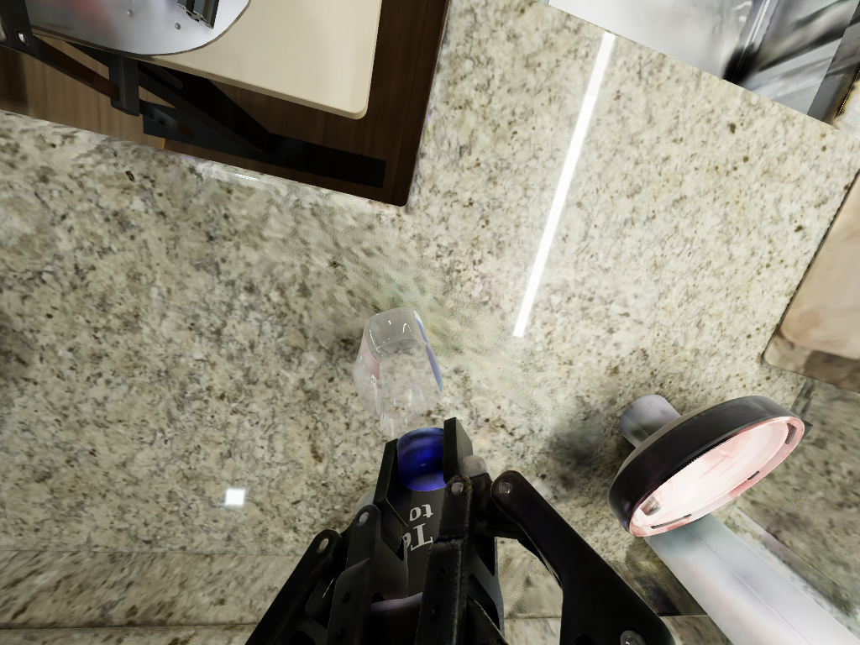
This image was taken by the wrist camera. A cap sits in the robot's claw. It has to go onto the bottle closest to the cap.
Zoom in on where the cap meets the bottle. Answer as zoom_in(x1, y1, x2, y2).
zoom_in(350, 370, 500, 520)
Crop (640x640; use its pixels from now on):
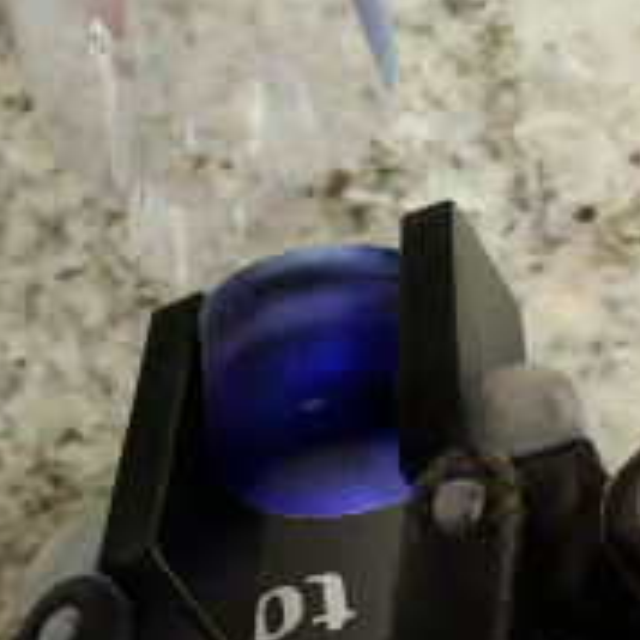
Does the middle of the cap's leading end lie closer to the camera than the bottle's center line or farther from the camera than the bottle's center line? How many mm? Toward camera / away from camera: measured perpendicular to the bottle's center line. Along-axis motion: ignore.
Closer, 0.5 mm
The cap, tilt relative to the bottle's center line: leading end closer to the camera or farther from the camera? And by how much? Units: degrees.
Closer, 25°
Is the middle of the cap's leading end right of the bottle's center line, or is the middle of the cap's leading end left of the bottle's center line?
Right
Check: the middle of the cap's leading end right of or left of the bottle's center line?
Right
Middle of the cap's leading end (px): (322, 306)
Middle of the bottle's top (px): (217, 216)
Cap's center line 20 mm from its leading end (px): (341, 473)
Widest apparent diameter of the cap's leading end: 244 px
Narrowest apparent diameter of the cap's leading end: 117 px
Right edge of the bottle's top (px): (306, 201)
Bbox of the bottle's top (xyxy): [127, 136, 306, 293]
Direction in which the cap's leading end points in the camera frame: [-0.12, -0.66, 0.74]
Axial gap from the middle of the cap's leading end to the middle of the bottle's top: 23.7 mm
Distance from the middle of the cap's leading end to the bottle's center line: 12.1 mm
